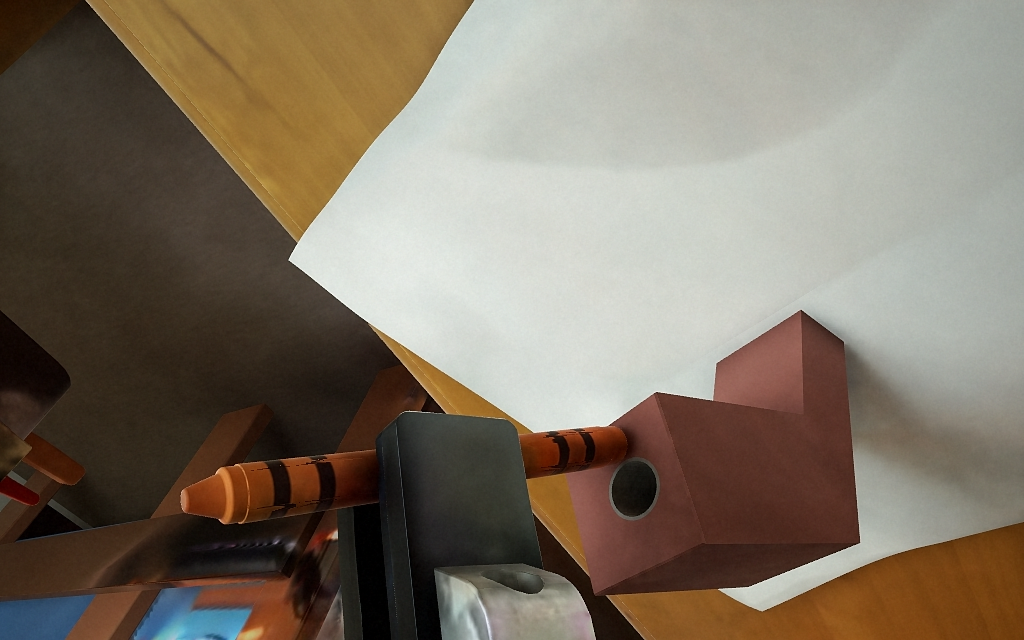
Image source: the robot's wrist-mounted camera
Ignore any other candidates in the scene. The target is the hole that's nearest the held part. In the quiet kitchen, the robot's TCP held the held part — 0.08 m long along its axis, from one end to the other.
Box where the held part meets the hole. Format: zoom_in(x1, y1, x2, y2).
zoom_in(490, 340, 710, 560)
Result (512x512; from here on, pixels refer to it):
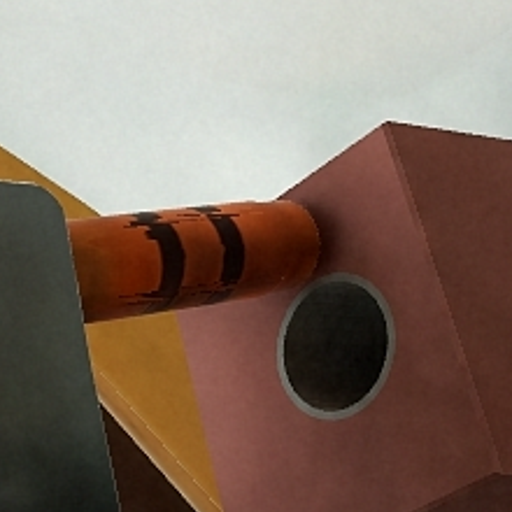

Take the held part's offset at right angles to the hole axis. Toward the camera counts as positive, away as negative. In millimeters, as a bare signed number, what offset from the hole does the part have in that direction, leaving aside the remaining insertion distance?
-5

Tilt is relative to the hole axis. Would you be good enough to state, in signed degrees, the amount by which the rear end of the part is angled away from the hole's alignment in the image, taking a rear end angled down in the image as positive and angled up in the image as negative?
+9.2°

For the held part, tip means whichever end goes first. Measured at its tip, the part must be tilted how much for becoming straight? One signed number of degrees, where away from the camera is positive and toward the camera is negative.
-3.5°

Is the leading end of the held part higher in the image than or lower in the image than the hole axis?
higher

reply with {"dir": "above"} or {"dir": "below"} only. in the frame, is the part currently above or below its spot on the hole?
{"dir": "above"}
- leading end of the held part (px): (285, 244)
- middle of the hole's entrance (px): (333, 345)
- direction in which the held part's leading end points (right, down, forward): [0.78, 0.01, 0.62]
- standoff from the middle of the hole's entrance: 1 mm
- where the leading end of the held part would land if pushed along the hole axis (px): (294, 245)
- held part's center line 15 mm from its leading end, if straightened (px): (147, 231)
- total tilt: 9.8 deg
